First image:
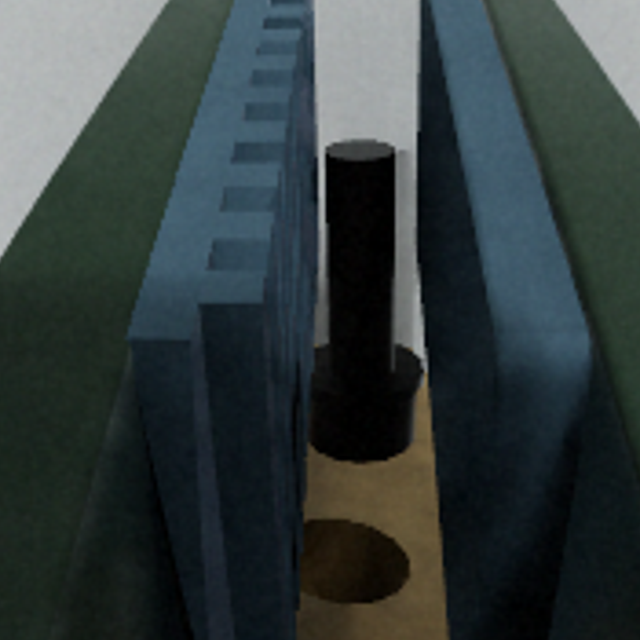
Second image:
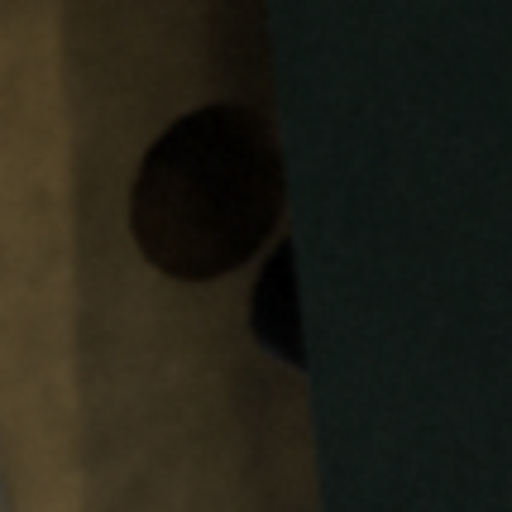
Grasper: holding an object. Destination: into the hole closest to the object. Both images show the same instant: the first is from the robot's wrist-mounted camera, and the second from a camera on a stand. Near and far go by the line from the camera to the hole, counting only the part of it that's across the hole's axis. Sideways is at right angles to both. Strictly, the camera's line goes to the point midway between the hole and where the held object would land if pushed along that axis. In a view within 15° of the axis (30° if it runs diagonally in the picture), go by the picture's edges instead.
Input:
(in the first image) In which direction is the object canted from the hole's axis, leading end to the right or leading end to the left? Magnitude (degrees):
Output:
right, 8.9°

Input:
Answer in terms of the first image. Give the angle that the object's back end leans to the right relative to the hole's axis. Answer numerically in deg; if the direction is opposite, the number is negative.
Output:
-8.9

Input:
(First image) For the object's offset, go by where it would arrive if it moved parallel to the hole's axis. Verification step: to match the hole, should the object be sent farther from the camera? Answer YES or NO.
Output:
NO

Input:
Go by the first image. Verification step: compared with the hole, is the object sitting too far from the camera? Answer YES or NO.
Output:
YES

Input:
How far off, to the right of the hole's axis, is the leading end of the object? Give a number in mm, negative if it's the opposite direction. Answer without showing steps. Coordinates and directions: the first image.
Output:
-0.3
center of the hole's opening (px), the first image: (341,559)
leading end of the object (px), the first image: (361,434)
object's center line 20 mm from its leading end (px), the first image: (360,190)
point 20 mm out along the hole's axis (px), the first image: (382,340)
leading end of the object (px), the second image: (304,293)
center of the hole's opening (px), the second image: (211,192)
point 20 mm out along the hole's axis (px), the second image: (397,311)
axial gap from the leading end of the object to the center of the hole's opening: 10.4 mm
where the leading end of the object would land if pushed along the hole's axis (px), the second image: (210,232)
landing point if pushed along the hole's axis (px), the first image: (341,540)

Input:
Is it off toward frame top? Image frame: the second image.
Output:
No

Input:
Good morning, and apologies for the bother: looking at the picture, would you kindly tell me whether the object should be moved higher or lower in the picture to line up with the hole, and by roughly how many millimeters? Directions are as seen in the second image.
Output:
Higher, by 2.0 mm
